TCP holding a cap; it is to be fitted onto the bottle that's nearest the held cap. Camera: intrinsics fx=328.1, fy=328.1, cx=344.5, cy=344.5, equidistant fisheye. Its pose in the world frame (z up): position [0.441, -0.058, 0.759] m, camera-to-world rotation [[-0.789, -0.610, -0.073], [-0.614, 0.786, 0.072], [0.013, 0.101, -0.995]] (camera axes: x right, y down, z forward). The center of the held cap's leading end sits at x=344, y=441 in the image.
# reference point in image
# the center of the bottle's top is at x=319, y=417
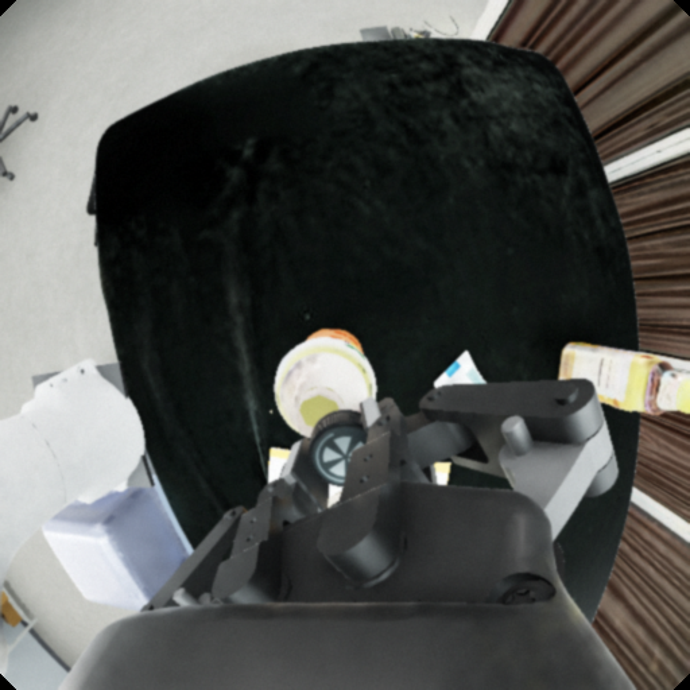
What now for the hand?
Move the cap 12.8 mm to the left and 6.9 mm toward the viewer. Then slide it straight on.

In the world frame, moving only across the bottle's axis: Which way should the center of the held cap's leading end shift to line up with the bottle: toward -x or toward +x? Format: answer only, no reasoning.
+x

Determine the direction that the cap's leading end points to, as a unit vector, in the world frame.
[0.03, -0.02, -1.00]

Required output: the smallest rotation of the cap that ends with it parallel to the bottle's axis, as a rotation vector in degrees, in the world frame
[1, 2, 0]

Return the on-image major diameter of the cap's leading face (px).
69 px

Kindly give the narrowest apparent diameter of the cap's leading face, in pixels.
61 px

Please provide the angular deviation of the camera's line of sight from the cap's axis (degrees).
24.6°

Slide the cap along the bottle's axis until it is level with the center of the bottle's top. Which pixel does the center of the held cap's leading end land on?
x=344, y=432

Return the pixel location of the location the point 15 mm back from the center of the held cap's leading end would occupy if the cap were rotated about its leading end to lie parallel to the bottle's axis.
x=345, y=455
